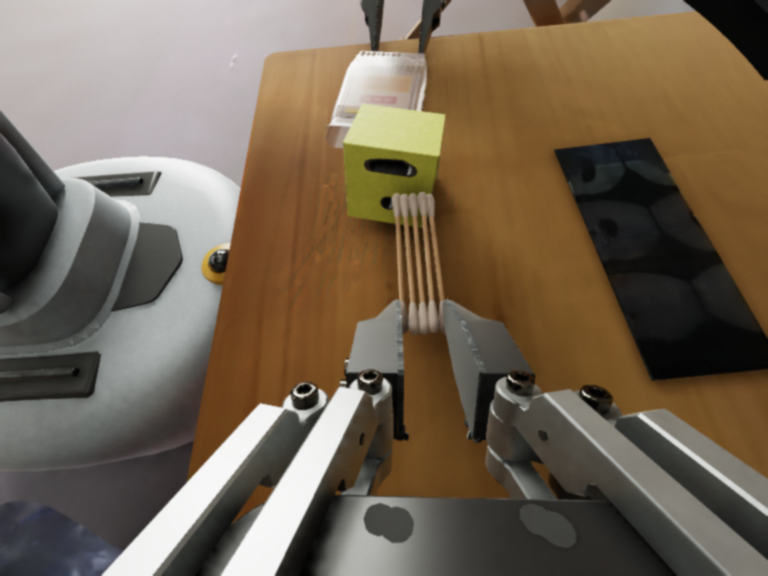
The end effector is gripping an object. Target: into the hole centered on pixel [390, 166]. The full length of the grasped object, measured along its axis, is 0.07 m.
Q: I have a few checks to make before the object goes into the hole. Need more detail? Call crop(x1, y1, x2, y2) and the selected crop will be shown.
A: crop(300, 130, 530, 360)
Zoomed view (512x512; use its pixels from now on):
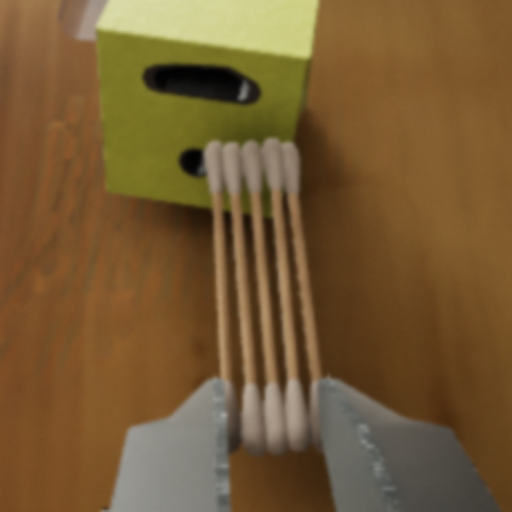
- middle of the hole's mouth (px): (201, 81)
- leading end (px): (250, 140)
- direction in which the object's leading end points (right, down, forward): [-0.03, -0.92, 0.39]
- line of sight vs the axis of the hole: 34°
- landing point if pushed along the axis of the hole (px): (254, 122)

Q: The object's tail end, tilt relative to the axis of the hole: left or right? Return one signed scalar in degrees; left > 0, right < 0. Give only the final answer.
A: -14

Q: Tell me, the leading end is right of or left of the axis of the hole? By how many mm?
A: 13.4 mm right

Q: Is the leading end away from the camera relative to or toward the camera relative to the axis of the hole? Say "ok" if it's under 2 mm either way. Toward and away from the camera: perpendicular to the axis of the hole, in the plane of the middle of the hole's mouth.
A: away

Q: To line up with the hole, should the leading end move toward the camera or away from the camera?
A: toward

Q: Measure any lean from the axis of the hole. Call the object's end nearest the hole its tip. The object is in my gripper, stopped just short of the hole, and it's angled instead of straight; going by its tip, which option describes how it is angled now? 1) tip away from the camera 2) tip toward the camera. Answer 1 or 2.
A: 2

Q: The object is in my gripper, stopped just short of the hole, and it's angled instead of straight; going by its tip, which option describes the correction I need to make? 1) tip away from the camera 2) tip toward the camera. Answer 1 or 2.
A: 1
